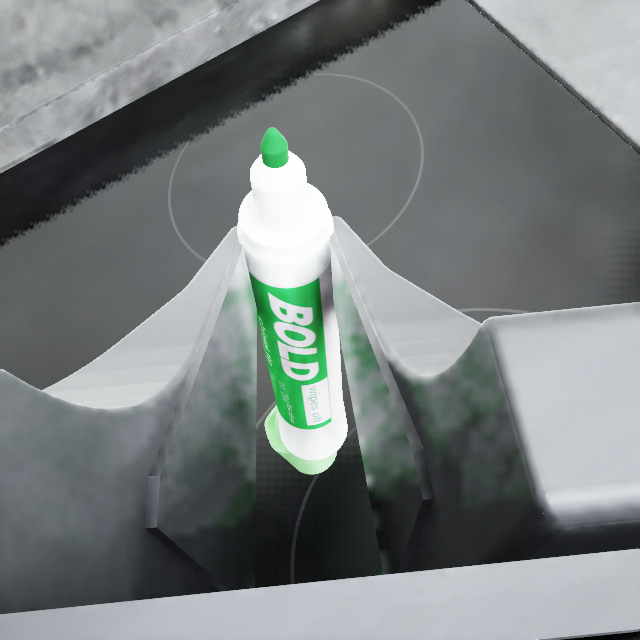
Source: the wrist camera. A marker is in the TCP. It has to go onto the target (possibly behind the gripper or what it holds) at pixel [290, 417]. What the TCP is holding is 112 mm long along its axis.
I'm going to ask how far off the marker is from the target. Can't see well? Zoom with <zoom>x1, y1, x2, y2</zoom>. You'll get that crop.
<zoom>260, 340, 400, 480</zoom>
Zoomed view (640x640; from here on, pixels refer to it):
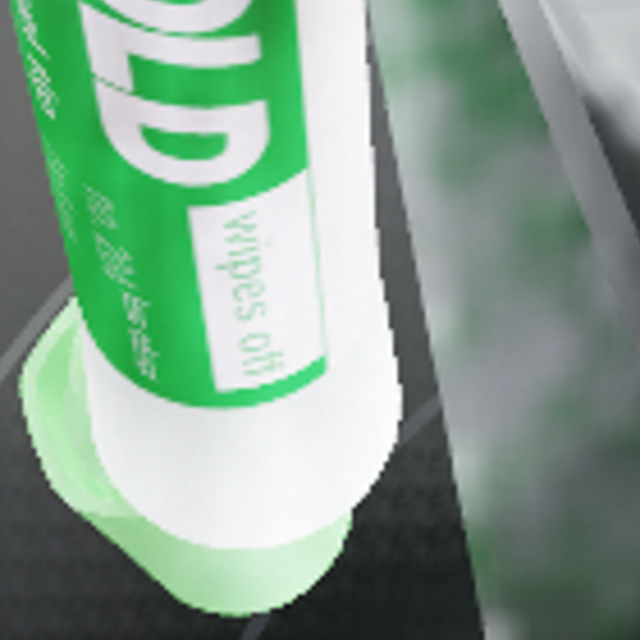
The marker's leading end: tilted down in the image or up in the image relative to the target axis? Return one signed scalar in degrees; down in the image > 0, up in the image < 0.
2
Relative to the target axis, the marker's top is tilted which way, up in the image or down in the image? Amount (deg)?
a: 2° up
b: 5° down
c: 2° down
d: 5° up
a
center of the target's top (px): [140, 353]
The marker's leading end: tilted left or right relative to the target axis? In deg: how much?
10° left
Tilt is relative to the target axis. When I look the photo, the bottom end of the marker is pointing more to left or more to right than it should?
left
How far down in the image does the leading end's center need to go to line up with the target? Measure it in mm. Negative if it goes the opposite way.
-5.6
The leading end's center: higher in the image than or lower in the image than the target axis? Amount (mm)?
5.6 mm lower
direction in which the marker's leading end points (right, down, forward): [0.05, 0.53, 0.85]
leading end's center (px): [245, 405]
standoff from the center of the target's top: 3.4 mm
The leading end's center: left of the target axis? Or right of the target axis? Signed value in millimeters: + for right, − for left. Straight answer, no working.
7.7
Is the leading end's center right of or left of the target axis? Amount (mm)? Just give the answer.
7.7 mm right
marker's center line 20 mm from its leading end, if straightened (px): [162, 273]
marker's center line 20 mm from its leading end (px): [224, 260]
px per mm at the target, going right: 15.3
